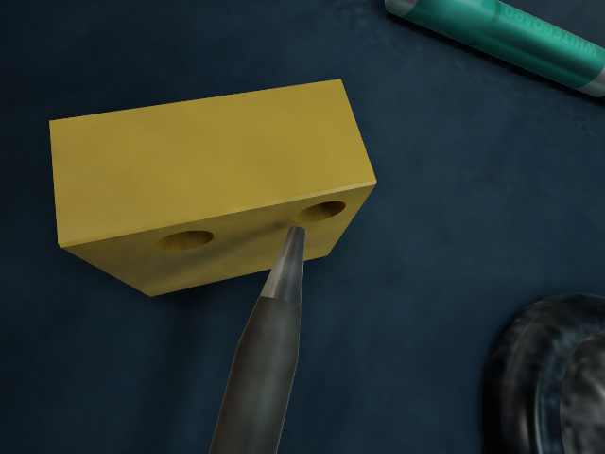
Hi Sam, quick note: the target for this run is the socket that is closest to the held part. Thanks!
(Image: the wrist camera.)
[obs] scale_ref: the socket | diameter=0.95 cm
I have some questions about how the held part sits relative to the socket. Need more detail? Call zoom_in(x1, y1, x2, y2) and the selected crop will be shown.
zoom_in(150, 90, 450, 390)
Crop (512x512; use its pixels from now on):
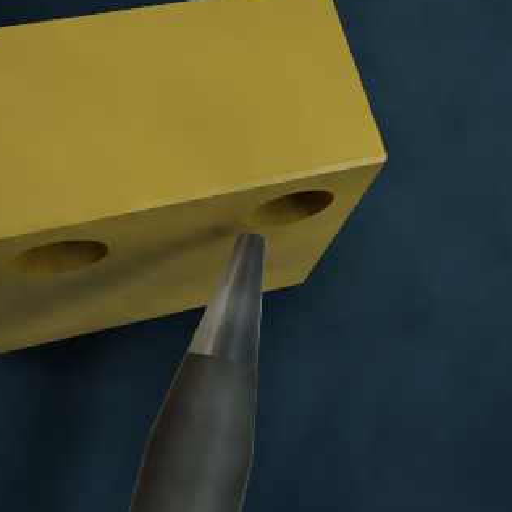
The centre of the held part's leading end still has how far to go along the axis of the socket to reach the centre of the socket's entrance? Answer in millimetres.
2.0 mm
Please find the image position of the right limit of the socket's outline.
[334, 197]
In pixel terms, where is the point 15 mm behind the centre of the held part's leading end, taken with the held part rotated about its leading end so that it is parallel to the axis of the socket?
[291, 382]
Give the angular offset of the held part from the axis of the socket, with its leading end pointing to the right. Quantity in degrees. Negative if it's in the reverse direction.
+27
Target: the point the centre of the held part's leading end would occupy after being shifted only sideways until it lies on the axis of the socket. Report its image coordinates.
[295, 227]
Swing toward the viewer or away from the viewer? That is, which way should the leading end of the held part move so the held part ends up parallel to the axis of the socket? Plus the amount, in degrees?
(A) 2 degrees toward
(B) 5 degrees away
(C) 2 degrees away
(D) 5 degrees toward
D
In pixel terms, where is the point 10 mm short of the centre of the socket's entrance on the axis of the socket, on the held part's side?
[317, 301]
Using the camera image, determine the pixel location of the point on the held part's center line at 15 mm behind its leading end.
[216, 383]
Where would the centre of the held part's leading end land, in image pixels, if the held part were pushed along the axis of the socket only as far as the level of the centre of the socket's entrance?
[247, 219]
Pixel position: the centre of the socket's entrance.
[290, 209]
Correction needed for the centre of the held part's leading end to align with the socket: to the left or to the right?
right
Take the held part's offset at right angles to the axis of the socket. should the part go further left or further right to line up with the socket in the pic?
further right
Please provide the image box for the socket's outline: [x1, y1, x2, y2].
[245, 189, 334, 227]
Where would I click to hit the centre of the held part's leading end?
[252, 237]
